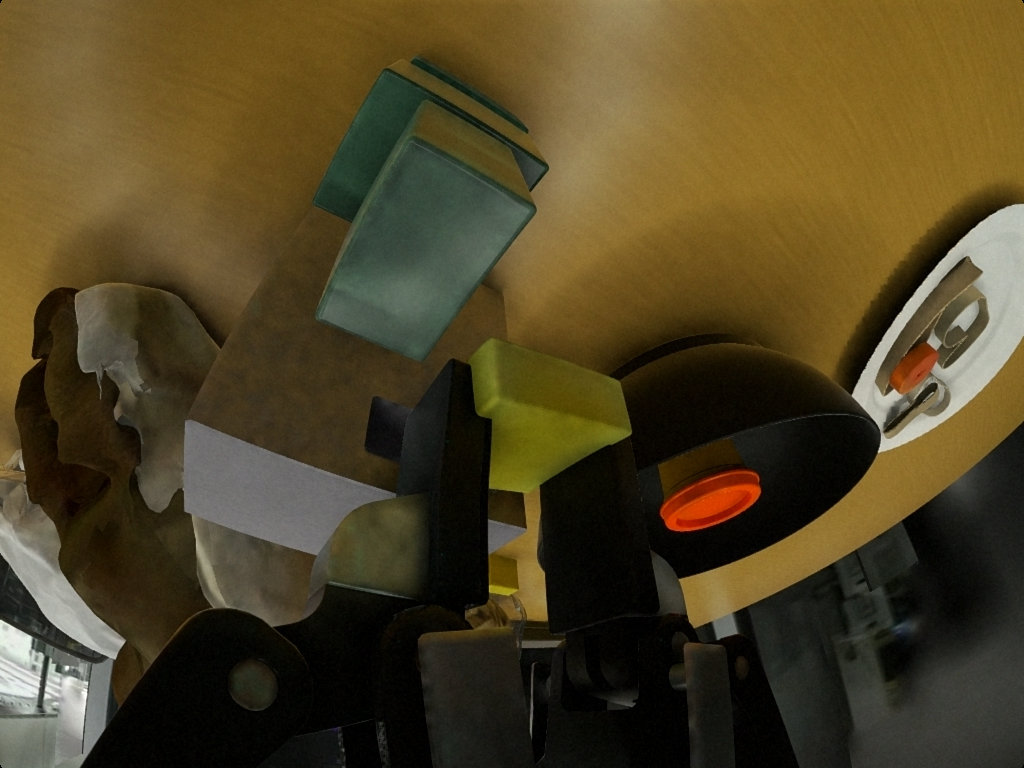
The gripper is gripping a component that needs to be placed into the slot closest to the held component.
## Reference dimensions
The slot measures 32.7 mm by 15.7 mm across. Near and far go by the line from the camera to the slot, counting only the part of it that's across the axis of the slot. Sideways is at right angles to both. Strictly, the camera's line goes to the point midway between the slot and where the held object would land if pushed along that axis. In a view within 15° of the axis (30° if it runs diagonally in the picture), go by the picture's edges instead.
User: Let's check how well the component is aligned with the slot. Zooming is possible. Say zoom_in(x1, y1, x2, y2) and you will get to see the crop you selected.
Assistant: zoom_in(260, 260, 610, 610)
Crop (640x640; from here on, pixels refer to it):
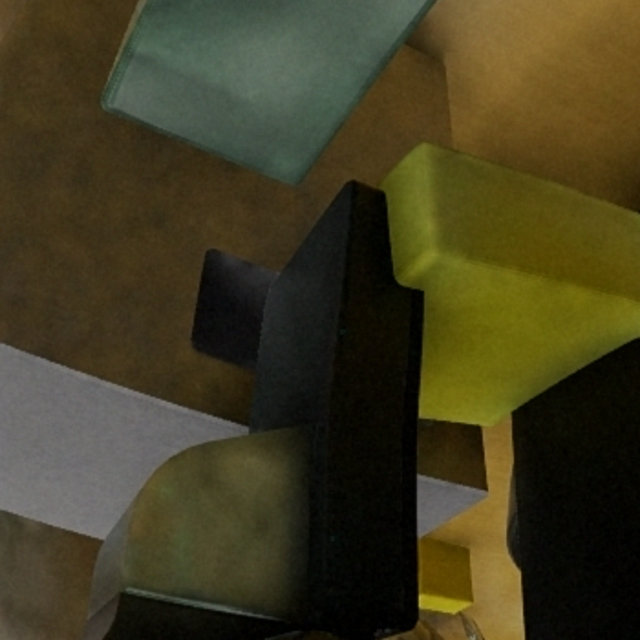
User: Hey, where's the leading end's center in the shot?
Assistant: [385, 370]
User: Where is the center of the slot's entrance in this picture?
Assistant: [321, 338]
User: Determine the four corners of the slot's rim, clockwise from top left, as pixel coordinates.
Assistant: [207, 243], [429, 328], [435, 428], [188, 349]
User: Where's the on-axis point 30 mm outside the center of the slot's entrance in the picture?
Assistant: [466, 184]
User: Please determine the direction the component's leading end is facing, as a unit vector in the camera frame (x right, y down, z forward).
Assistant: [-0.54, 0.50, 0.67]
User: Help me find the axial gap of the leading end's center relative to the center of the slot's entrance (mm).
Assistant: 4.8 mm
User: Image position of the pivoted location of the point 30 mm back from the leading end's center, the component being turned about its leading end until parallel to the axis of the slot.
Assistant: [552, 216]
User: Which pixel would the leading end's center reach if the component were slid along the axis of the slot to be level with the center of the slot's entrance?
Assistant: [365, 389]
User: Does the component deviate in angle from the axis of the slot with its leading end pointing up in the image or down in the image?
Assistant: up
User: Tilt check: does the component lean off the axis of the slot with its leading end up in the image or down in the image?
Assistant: up
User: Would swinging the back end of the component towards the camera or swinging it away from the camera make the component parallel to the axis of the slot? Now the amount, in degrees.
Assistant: away, 8°
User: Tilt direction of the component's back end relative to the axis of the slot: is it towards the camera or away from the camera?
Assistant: towards
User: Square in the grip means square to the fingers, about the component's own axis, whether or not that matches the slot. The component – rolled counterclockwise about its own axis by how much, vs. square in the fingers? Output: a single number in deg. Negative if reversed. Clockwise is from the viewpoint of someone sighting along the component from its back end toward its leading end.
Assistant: 7
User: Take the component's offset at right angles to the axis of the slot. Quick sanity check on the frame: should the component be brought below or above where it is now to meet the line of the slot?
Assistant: Above
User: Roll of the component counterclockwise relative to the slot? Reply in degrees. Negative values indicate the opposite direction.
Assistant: 7
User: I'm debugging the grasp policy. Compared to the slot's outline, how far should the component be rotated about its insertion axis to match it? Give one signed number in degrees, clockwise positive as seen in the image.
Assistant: 7°
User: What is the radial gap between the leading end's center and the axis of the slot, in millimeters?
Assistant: 8.1 mm
